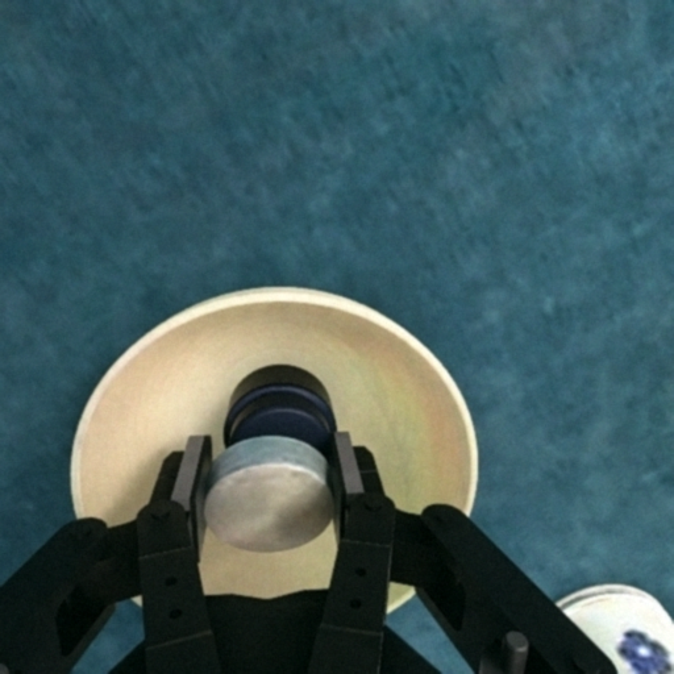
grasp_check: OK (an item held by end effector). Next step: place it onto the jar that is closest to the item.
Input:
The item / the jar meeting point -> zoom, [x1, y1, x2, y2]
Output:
[160, 360, 370, 570]
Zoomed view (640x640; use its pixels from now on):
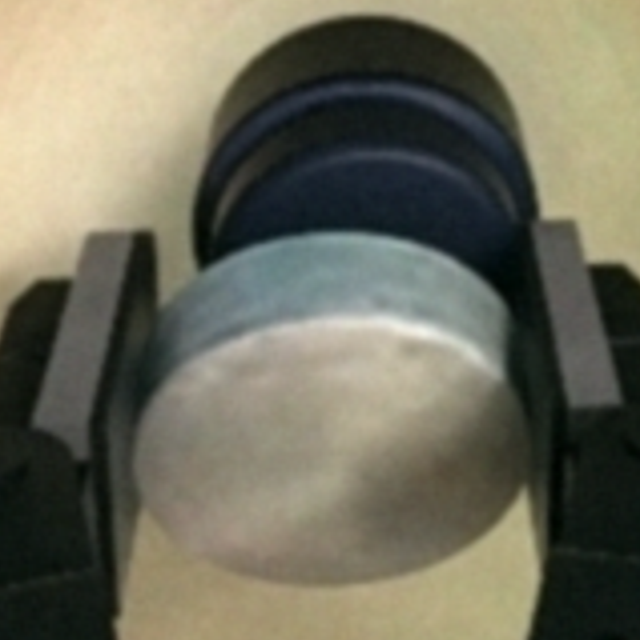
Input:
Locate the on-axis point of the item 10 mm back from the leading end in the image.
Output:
x=334, y=444
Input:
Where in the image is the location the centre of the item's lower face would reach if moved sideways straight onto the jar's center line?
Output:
x=367, y=324
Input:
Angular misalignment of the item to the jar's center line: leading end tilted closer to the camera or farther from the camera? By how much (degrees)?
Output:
closer, 15°
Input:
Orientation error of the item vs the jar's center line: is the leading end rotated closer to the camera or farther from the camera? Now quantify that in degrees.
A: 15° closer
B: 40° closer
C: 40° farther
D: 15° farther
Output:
A
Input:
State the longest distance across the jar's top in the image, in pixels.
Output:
314 px
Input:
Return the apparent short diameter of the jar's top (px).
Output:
271 px
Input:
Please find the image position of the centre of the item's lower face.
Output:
x=334, y=369
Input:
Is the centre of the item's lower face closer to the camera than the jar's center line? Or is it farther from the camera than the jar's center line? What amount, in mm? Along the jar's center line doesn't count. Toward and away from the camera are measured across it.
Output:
farther, 5 mm
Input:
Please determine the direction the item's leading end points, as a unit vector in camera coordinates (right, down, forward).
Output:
[-0.09, -0.55, 0.83]
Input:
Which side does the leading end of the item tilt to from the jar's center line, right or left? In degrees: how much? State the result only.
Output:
left, 1°
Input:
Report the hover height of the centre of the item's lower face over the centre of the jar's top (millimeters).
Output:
7 mm
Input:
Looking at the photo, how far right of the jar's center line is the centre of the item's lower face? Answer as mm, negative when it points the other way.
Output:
-3
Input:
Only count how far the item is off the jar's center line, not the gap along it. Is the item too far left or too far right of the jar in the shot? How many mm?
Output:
Left, 3 mm
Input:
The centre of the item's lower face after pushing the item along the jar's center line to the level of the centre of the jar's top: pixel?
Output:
x=335, y=332
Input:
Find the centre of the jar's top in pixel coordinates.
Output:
x=367, y=287
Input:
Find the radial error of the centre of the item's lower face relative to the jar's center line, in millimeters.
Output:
6 mm
